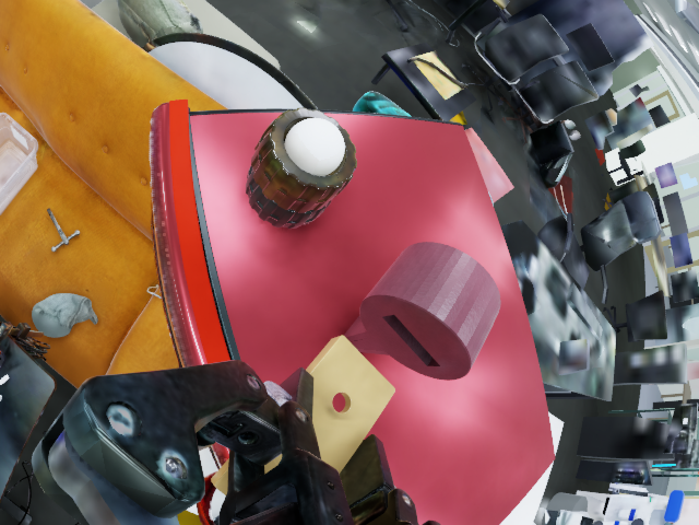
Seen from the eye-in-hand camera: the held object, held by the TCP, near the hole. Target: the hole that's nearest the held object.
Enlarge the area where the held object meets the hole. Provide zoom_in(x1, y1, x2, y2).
zoom_in(290, 200, 510, 420)
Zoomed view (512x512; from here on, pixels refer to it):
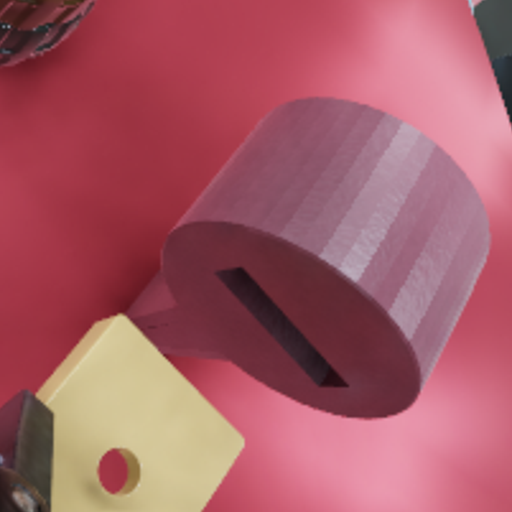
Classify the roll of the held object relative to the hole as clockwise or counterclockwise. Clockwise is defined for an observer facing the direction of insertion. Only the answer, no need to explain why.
Counterclockwise
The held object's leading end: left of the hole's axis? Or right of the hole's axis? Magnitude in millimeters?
Left, 13.1 mm
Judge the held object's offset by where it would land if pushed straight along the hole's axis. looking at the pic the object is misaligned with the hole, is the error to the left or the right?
to the left
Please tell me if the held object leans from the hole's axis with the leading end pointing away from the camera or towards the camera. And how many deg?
Away, 7 degrees
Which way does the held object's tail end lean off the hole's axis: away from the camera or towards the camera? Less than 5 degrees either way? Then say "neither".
Towards
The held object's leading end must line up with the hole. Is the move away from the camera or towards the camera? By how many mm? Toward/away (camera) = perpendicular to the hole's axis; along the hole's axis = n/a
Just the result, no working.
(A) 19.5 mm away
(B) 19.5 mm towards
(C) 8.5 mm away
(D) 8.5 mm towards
C
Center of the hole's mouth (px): (283, 331)
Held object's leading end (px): (174, 381)
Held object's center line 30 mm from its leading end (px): (91, 493)
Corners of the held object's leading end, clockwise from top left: (98, 318), (121, 310), (248, 441), (220, 443)
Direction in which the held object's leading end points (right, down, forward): [0.55, -0.58, 0.61]
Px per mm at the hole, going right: 4.3
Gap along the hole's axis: 28.0 mm
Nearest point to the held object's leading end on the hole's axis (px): (217, 427)
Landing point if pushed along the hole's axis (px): (245, 284)
